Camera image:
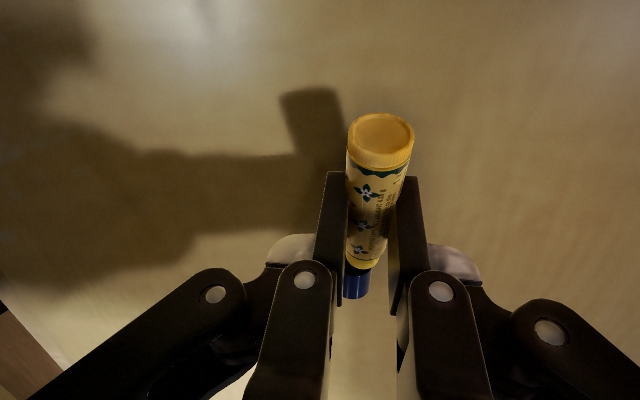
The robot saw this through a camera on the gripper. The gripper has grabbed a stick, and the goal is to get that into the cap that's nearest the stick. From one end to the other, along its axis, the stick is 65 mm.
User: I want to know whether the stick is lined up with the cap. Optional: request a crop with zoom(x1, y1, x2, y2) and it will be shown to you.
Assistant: zoom(280, 130, 460, 310)
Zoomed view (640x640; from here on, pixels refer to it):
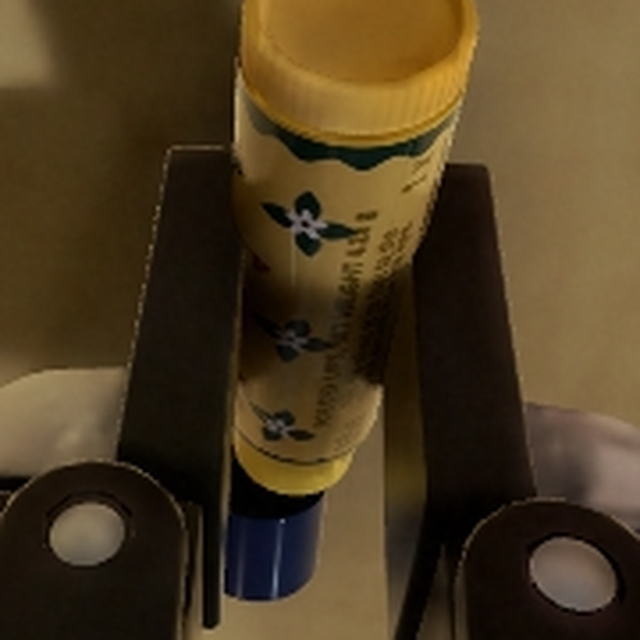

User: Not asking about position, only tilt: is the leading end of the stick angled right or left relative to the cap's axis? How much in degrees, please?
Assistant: Left, 1.5°

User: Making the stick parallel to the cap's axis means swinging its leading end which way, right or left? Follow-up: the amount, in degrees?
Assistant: Right, 1.5°

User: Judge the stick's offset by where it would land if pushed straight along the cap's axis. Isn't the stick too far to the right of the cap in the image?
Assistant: Yes

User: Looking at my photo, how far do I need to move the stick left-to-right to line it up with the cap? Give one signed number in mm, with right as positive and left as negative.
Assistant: -3.5 mm

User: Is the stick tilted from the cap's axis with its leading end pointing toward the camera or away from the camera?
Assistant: Away

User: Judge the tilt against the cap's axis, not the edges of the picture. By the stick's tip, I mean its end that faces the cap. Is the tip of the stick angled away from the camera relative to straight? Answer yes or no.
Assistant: yes

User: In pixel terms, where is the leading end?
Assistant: (292, 446)

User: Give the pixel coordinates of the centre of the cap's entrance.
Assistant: (260, 469)

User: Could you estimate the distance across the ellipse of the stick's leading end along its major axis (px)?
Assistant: 119 px

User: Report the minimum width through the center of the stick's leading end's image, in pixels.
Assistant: 105 px

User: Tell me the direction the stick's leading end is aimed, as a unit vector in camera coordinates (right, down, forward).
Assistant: [0.04, 0.59, 0.80]

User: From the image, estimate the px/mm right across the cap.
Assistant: 8.6

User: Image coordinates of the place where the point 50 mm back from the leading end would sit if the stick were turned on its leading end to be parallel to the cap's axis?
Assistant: (325, 32)

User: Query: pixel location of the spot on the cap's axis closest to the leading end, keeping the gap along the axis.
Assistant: (261, 442)

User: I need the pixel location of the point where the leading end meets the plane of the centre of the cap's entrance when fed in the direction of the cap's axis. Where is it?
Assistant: (290, 473)
